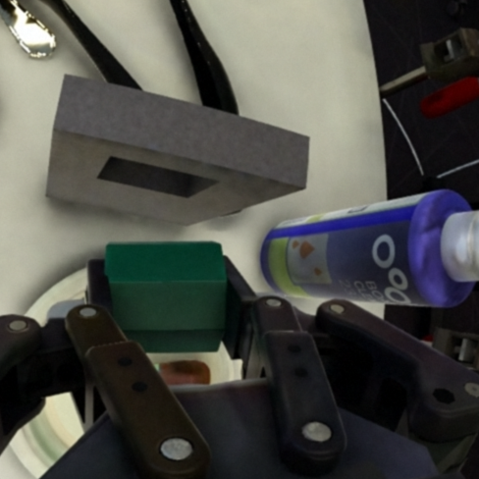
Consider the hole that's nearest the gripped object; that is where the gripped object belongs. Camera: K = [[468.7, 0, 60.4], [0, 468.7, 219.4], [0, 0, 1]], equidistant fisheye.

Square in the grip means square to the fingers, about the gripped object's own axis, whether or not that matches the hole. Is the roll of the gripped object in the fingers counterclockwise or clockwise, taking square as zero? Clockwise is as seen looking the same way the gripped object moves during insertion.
Counterclockwise
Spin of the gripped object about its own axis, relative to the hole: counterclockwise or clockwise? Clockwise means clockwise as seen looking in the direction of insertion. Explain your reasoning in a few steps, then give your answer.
Across its leading end, its midline runs from (106, 243) to (217, 242)
Matched to the hole, that would run from (107, 243) to (214, 241)
So it's rolled about 11° counterclockwise
Final answer: Counterclockwise
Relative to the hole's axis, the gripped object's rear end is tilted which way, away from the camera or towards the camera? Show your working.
If it were straight, the gripped object would be seen about 84° from end-on
It's seen about 93° from end-on
Its rear end leans 93 - 84 = 9° away from the camera, so its leading end points towards the camera
Final answer: Away
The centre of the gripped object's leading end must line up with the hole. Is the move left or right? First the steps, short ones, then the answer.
Leading end at (162, 242), hole at (153, 179)
Gap along the axis ≈ 24.6 mm
Pushed straight in, it lands at (173, 176)
Its miss has a component of 19.0 px right
Scale that way ≈ 2.66 px/mm
Offset = 19.0 / 2.66 = 7.1 mm
Final answer: Left
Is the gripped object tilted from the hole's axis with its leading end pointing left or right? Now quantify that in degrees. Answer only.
Left, 10°
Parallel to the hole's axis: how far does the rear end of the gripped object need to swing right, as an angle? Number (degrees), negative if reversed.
-10
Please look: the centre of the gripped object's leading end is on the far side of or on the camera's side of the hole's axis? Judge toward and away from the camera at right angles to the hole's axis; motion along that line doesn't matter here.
Camera's side
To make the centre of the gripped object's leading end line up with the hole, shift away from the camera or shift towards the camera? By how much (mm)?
Away, 10.2 mm
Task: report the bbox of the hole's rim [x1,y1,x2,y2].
[96, 156, 221, 198]
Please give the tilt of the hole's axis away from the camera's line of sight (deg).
76°
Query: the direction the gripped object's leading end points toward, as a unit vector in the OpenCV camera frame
[-0.01, -1.00, -0.01]
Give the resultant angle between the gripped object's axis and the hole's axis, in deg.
14°
